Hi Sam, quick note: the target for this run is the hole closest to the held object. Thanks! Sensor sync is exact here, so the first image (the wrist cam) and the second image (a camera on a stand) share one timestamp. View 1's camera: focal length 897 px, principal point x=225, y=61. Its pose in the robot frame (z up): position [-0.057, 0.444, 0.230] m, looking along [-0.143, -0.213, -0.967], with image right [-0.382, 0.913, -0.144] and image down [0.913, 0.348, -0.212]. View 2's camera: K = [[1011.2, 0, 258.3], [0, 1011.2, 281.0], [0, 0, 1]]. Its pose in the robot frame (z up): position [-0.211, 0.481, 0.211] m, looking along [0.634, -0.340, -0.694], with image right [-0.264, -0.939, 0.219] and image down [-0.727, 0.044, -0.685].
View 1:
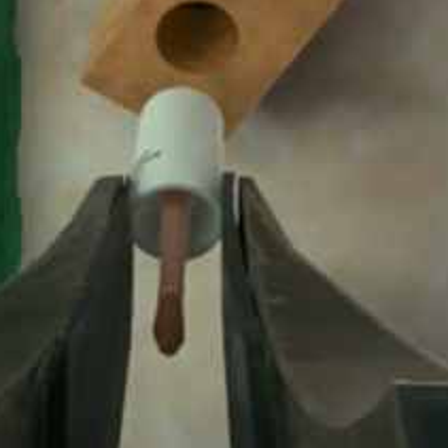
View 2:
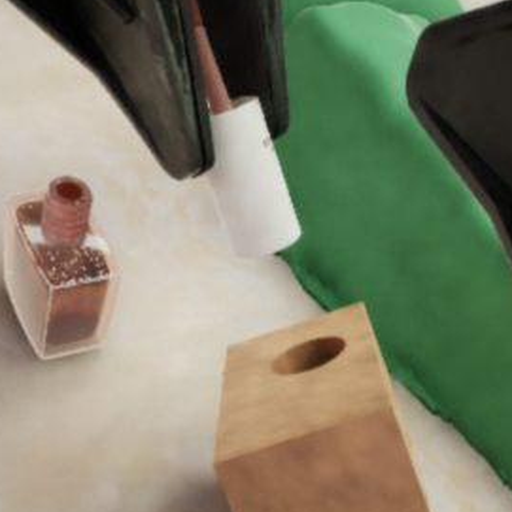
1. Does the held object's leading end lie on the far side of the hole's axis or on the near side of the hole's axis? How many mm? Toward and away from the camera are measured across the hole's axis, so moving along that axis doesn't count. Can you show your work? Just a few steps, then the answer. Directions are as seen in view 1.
View 1: leading end at x=181, y=121, hole at x=197, y=37
View 2: leading end at x=267, y=246, hole at x=307, y=355
Let g be the gap along the axis, d the offset away from view 1's camera, and s the offset to the right in view 1
s ≈ -2.4 mm
In view 1 it looks 15.8 mm out along the axis: 0.48 g + 0.88 d + 0.01 s = 15.8
In view 2 it looks 25.0 mm out along the axis: 0.94 g + 0.31 d - 0.15 s = 25.0
Solving: g = 24.7 mm, d = 4.5 mm
So: far side, 4.5 mm
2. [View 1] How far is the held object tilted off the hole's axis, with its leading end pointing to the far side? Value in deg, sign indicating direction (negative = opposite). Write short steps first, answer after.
If it were straight, the held object would be seen about 34° from end-on
It's seen about 31° from end-on
Its rear end leans 34 - 31 = 3° to the near side, so its leading end points to the far side
So: +3
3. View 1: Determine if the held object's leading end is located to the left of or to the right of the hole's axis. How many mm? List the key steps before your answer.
Leading end at x=181, y=121, hole at x=197, y=37
Gap along the axis ≈ 24.8 mm
Pushed straight in, it lands at x=184, y=56
Its miss has a component of 11.6 px left
Scale that way ≈ 4.76 px/mm
Offset = 11.6 / 4.76 = 2.4 mm
So: left, 2.4 mm
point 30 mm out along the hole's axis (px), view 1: x=194, y=117
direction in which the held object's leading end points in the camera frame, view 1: [-0.01, -0.45, 0.89]
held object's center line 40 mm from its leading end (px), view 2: x=207, y=66
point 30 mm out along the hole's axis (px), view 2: x=260, y=229
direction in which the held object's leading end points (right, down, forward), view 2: [0.31, 0.90, 0.31]
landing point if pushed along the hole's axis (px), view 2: x=305, y=347
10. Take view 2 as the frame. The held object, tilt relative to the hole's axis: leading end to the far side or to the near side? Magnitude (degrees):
far side, 3°
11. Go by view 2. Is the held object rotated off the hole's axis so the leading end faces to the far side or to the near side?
far side
